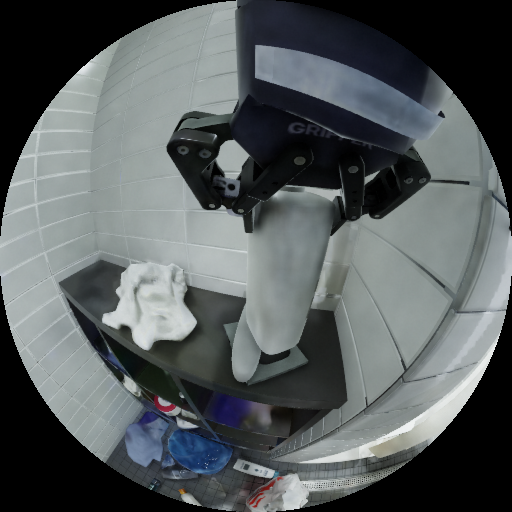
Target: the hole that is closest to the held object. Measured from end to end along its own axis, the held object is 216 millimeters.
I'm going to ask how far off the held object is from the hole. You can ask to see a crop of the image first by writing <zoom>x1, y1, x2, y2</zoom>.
<zoom>120, 90, 410, 380</zoom>
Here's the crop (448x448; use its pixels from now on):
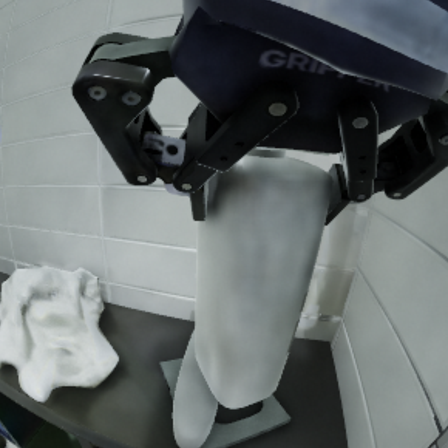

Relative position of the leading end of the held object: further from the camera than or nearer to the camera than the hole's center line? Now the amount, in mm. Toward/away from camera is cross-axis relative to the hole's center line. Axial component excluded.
nearer, 8.3 mm

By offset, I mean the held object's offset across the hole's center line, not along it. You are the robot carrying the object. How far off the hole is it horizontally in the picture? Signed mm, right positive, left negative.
+6.5 mm

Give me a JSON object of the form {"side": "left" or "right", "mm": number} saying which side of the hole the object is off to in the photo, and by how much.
{"side": "right", "mm": 6.5}

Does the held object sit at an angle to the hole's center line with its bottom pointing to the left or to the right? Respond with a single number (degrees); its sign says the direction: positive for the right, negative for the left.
+0.2

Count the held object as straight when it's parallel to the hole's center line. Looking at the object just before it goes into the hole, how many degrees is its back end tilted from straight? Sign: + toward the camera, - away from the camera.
+5.9°

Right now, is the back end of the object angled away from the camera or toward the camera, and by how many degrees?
Toward the camera, 5.9 degrees
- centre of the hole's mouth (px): (224,389)
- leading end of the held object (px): (234,372)
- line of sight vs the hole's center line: 40.6°

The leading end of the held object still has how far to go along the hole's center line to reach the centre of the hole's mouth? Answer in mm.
Can't tell exactly at this size: roughly 31 to 61 mm. A closer look would settle it.
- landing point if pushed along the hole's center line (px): (230,396)
